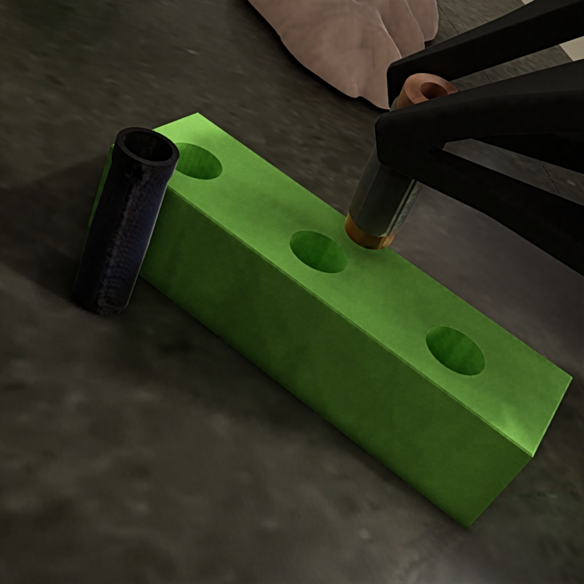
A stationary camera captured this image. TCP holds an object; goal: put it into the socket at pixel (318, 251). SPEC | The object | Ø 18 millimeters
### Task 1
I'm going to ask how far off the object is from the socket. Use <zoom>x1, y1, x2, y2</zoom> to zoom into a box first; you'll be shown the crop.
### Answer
<zoom>240, 100, 440, 300</zoom>
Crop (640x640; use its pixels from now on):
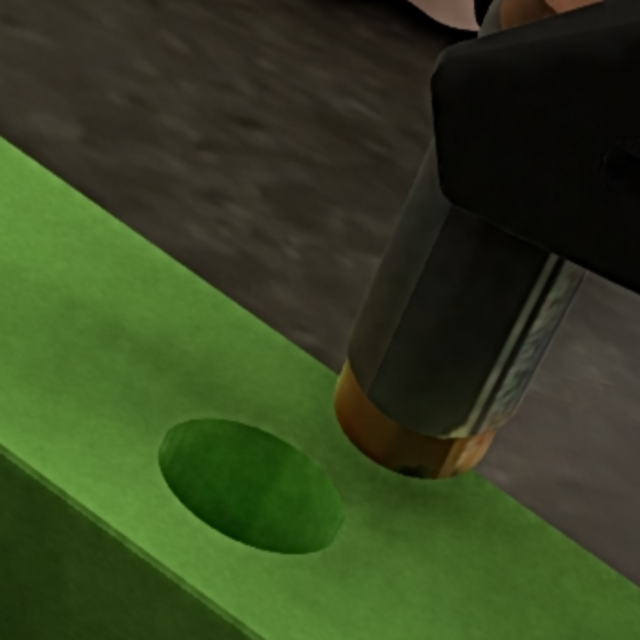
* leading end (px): (410,418)
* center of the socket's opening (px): (252,484)
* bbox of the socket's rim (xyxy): [158, 418, 344, 554]
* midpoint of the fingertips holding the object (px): (454,41)
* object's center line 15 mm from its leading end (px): (458,318)
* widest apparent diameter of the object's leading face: 163 px
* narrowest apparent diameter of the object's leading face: 116 px
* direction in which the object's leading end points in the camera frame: [-0.23, 0.58, 0.78]
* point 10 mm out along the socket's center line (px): (292,406)
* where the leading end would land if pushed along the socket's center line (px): (385,462)
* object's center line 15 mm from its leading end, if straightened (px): (476,301)
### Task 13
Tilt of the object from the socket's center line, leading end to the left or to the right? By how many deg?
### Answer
right, 3°
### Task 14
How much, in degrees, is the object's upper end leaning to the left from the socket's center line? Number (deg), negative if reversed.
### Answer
3
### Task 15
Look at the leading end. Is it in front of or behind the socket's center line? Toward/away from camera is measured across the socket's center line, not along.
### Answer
behind
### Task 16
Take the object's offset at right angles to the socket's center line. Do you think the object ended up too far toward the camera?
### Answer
No
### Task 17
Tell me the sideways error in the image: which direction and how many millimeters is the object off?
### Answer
Right, 11 mm
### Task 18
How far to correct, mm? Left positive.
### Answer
11 mm
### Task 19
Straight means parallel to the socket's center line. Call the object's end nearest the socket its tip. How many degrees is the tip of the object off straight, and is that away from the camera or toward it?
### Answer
15°, away from the camera
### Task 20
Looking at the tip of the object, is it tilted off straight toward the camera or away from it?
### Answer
Away
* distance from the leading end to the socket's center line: 19 mm
